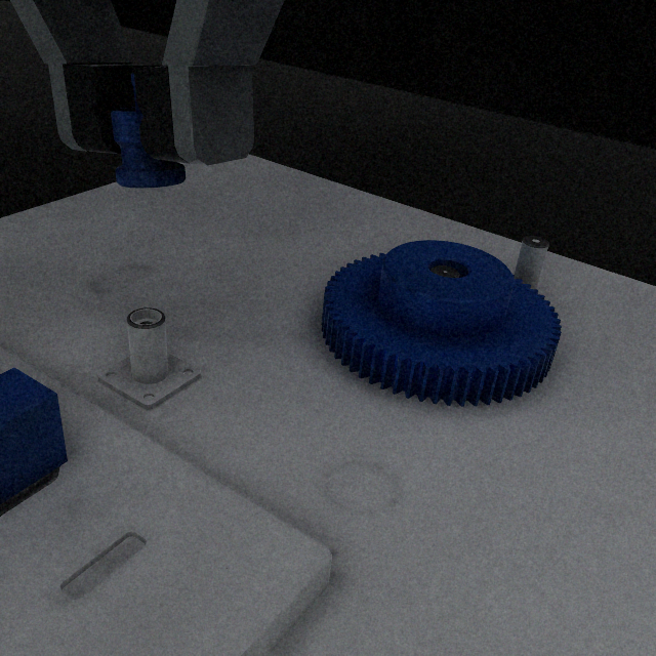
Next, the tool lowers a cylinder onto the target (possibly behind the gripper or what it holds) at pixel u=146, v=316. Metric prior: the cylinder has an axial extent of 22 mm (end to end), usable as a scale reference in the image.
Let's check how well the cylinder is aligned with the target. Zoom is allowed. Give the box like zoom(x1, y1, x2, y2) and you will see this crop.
zoom(40, 130, 300, 390)
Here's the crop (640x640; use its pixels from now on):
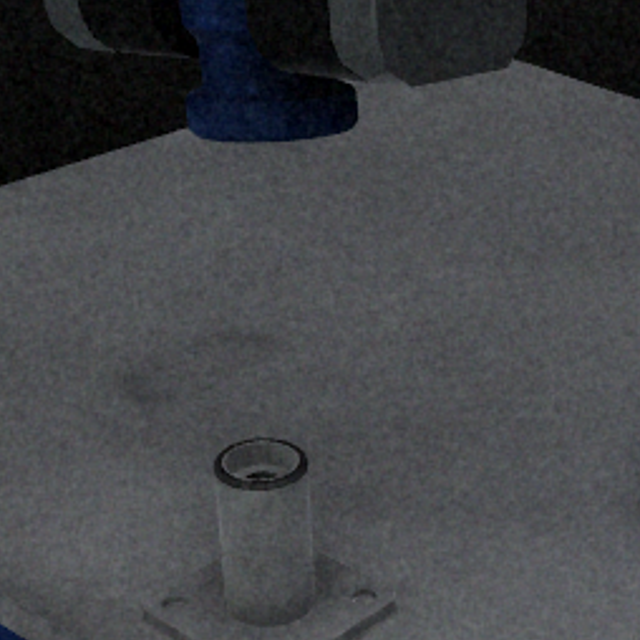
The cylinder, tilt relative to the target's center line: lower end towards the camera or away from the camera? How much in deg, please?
towards, 11°
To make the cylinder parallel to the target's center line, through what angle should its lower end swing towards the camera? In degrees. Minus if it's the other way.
-11
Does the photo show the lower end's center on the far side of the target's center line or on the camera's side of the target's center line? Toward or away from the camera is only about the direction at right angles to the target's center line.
far side
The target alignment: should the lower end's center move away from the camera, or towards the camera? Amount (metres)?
towards, 0.010 m
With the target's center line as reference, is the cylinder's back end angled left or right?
left
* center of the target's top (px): (261,460)
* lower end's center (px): (275,129)
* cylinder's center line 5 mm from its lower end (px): (268,70)
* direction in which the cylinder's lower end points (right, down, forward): [0.01, 0.93, 0.38]
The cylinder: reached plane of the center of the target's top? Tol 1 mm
no
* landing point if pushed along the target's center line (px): (289,401)
